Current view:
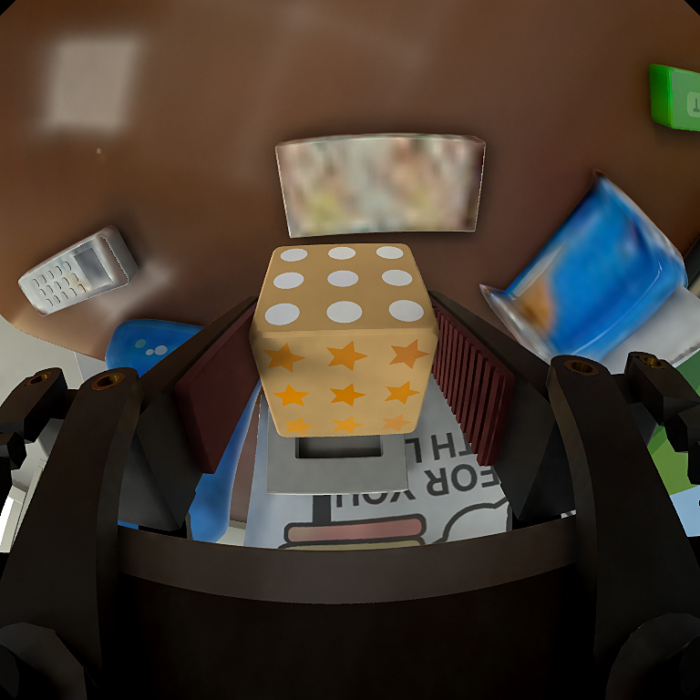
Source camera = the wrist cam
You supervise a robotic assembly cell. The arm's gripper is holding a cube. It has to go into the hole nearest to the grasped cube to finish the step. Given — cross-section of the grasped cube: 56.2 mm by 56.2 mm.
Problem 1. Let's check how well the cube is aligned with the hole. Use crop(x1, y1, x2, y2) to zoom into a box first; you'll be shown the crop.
crop(140, 260, 430, 550)
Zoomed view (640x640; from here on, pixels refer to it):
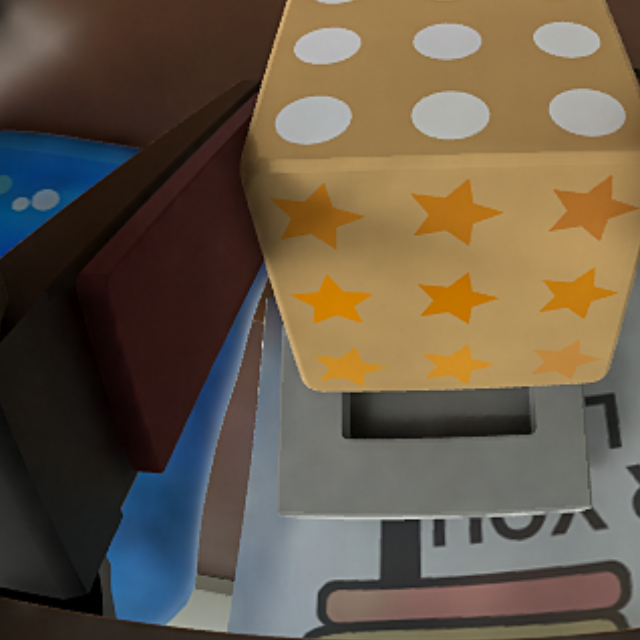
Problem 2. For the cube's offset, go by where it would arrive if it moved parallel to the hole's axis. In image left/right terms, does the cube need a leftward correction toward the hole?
Yes
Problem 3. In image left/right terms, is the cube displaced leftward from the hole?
No
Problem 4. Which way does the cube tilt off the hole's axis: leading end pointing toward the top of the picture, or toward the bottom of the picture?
down
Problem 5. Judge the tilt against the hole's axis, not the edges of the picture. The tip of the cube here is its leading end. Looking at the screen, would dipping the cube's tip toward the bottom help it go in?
No
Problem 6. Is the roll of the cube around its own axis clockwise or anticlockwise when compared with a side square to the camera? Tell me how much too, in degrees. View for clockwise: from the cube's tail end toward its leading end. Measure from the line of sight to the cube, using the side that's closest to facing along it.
anticlockwise, 1 degree
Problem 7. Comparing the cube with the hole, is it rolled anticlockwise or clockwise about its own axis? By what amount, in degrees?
0 degrees
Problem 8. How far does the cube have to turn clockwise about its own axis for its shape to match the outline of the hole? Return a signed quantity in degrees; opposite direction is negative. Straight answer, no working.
0
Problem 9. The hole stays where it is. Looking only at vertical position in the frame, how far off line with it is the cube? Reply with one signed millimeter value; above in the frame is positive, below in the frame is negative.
-4.9 mm
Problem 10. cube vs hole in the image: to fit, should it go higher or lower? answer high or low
high
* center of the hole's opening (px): (436, 344)
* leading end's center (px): (451, 275)
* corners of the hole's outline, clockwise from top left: (344, 259), (524, 253), (537, 434), (341, 439)
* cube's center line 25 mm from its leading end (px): (450, 187)
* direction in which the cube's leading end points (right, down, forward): [0.00, 0.71, 0.70]
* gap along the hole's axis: 72.4 mm
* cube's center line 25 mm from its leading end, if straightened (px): (449, 225)
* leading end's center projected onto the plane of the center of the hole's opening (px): (455, 360)
